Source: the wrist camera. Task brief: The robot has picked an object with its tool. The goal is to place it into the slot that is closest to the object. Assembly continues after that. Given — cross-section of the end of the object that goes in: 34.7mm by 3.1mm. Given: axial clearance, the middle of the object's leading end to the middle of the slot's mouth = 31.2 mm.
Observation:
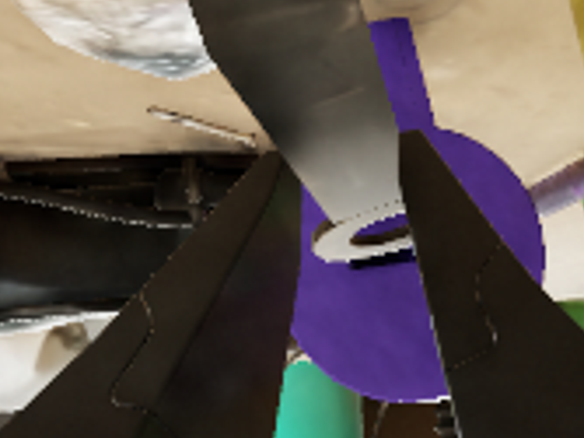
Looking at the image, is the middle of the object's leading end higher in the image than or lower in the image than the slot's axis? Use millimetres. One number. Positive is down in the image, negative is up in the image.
+4.2

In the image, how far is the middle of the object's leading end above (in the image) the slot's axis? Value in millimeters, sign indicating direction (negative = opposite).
-4.2
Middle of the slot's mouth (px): (408, 250)

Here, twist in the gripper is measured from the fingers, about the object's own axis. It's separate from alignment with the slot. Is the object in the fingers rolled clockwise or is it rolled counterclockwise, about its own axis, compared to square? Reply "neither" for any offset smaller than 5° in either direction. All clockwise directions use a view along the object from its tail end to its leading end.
Counterclockwise
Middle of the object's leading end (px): (400, 242)

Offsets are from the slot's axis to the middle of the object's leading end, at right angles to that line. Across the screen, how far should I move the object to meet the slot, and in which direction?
1.7 mm to the left

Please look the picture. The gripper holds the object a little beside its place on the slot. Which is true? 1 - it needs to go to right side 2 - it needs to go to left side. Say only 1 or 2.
2
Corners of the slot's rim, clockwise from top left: (347, 247), (467, 231), (471, 253), (348, 270)
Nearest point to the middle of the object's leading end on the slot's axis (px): (394, 227)
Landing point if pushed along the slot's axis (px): (413, 264)

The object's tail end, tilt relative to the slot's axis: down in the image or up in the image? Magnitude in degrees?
1° up

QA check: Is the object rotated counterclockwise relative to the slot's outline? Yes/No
Yes

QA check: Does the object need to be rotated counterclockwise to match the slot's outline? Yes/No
No

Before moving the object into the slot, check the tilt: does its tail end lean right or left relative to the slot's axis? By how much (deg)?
1° right
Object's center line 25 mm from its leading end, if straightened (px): (386, 219)
